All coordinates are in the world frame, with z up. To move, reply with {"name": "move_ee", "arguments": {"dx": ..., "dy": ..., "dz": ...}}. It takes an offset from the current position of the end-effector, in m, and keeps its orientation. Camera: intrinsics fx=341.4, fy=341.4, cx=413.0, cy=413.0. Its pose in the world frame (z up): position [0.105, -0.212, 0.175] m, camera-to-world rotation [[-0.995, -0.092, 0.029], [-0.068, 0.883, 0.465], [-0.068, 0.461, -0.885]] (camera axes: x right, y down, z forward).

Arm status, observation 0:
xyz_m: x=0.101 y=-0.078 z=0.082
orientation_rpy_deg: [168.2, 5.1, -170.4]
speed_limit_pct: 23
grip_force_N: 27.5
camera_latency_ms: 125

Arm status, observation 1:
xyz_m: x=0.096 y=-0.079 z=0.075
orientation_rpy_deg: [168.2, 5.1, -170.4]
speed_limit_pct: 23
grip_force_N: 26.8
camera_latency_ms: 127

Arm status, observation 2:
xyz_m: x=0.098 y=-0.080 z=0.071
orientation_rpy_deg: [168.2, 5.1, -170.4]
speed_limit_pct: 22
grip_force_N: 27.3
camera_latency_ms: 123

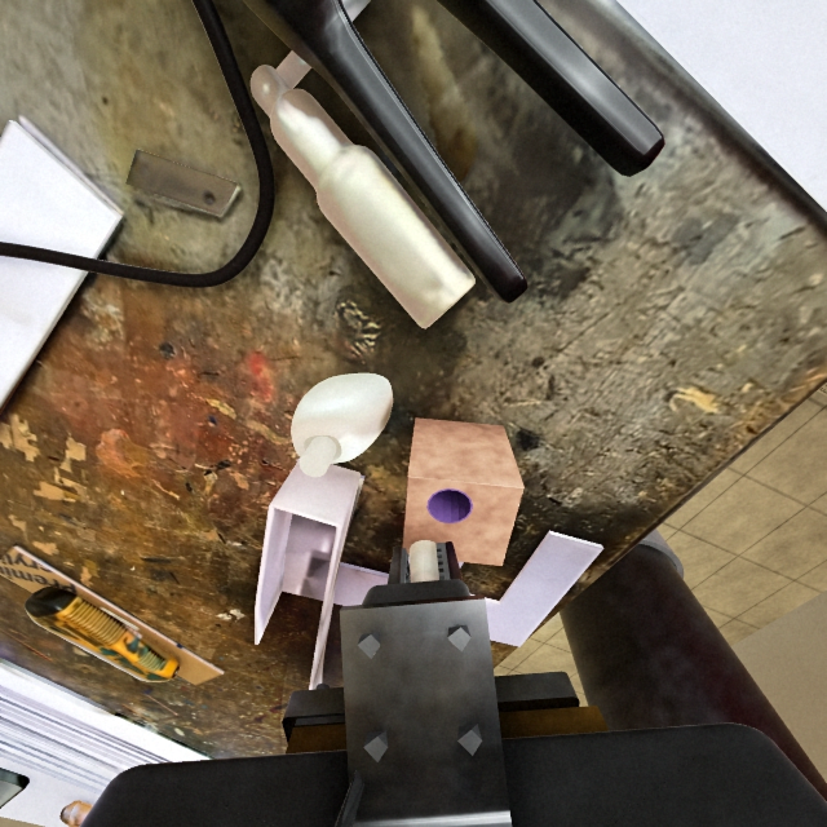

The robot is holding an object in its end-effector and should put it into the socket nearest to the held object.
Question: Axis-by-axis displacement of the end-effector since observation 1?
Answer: x=0.002 y=-0.001 z=-0.004
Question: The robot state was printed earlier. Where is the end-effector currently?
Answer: x=0.098 y=-0.080 z=0.071
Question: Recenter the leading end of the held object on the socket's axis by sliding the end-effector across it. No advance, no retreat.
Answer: {"name": "move_ee", "arguments": {"dx": -0.010, "dy": -0.018, "dz": 0.000}}
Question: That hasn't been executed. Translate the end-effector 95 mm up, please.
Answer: {"name": "move_ee", "arguments": {"dx": 0.000, "dy": 0.000, "dz": 0.095}}
